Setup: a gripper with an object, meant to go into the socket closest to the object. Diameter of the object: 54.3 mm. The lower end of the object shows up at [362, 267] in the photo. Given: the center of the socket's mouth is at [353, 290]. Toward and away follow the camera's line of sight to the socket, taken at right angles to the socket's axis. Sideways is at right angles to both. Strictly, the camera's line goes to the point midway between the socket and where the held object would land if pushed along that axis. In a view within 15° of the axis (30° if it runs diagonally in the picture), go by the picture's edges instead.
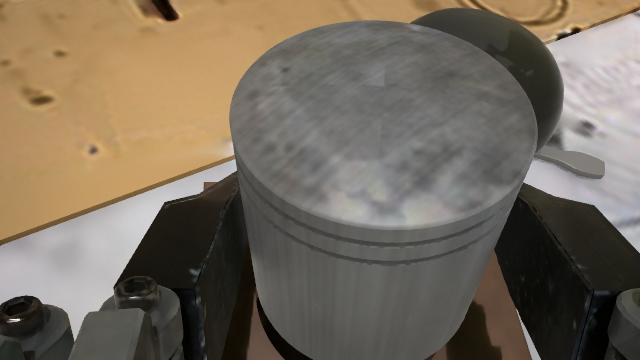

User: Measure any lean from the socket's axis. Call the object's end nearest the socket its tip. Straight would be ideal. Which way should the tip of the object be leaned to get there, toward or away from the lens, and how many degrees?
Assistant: Away from the lens, 2°

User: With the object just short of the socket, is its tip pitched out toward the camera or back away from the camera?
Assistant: Out toward the camera

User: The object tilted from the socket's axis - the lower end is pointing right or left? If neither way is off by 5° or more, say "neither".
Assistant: Right

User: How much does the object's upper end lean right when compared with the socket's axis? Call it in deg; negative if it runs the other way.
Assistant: -9

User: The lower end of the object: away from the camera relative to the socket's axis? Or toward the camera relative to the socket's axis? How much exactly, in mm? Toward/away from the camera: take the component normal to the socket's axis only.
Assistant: 3 mm toward

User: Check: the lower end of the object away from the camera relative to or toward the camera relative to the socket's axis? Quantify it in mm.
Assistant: 3 mm toward

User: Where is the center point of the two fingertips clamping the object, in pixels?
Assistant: [365, 174]

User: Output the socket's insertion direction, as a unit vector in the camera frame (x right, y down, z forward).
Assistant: [-0.13, 0.58, 0.81]

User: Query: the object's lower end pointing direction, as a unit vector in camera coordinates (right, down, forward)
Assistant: [0.00, 0.66, 0.75]

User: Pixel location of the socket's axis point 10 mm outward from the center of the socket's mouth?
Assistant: [360, 275]

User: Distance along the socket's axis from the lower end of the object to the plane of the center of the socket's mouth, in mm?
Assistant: 20 mm

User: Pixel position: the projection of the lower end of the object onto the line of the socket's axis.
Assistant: [367, 258]

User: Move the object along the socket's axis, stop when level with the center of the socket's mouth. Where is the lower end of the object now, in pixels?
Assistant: [349, 299]
